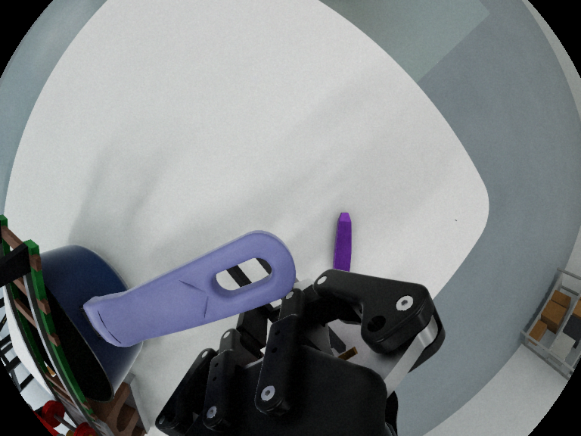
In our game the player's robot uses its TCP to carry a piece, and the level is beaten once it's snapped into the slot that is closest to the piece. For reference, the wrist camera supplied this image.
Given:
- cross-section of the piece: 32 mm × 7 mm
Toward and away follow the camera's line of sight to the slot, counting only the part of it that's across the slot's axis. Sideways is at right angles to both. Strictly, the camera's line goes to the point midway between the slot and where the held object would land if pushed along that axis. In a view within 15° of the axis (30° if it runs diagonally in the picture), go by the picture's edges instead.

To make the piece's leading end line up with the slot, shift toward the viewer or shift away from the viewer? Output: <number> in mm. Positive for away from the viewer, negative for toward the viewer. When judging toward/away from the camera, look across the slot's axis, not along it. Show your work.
Leading end at (328, 354), slot at (336, 361)
Gap along the axis ≈ 5.8 mm
Pushed straight in, it lands at (332, 357)
Its miss has a component of 5.7 px away from the viewer
Scale that way ≈ 0.83 px/mm
Offset = 5.7 / 0.83 = 6.9 mm
So: -6.9
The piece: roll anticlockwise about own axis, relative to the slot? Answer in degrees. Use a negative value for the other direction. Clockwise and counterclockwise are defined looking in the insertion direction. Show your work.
Across its leading end, its midline runs from (312, 360) to (345, 348)
Matched to the slot, that would run from (312, 363) to (345, 344)
So it's rolled about 16° clockwise
So: -16
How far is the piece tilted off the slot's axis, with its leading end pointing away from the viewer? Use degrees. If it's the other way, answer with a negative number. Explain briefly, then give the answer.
Leading end at (328, 354)
50 mm back along its center line: (291, 315)
If it were straight, that would be at (291, 319)
The difference has a component of 3.1 px away from the viewer
At about 0.68 px/mm, that's 3.1 / 0.68 = 4.6 mm
Its rear end leans asin(4.6 / 50) = 5° that way, so its leading end points toward the viewer
So: -5
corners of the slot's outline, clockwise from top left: (319, 367), (352, 347), (355, 354), (320, 374)
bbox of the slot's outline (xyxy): [319, 347, 355, 374]
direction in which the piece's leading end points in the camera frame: [0.60, 0.79, 0.08]
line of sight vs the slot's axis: 44°
